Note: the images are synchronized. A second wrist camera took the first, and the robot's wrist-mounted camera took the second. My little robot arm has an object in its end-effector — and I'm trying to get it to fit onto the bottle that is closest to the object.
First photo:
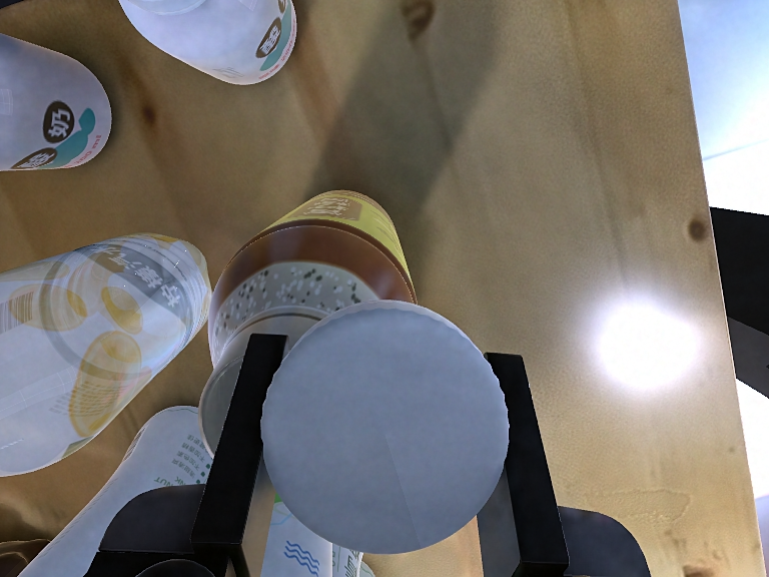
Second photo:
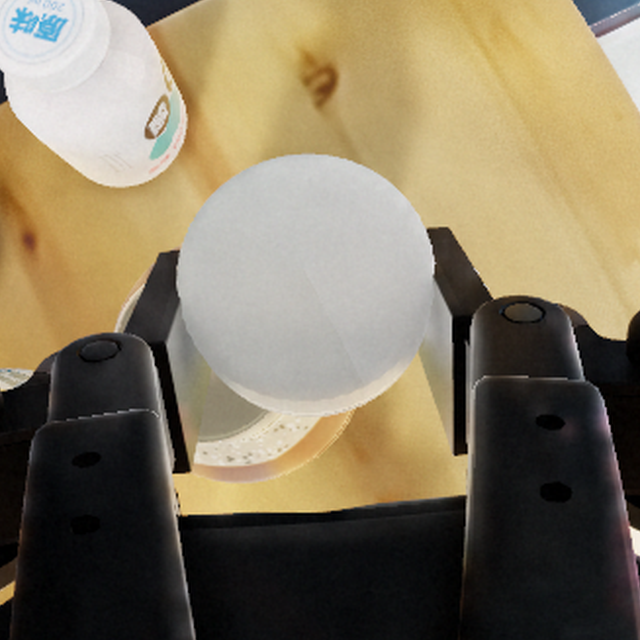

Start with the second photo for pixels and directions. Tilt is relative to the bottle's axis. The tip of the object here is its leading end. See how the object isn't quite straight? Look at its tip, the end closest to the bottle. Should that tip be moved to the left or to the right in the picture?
Left
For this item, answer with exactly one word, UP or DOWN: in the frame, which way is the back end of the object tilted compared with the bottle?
UP
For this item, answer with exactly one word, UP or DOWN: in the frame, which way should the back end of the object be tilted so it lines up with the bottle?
DOWN
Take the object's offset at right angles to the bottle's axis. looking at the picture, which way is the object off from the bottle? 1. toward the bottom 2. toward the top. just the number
2
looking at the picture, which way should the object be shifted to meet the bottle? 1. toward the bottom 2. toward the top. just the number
1
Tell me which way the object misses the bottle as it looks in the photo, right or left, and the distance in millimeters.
Right, 18.7 millimeters
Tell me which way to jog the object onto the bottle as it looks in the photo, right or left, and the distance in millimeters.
Left, 18.7 millimeters
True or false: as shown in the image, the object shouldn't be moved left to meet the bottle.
False
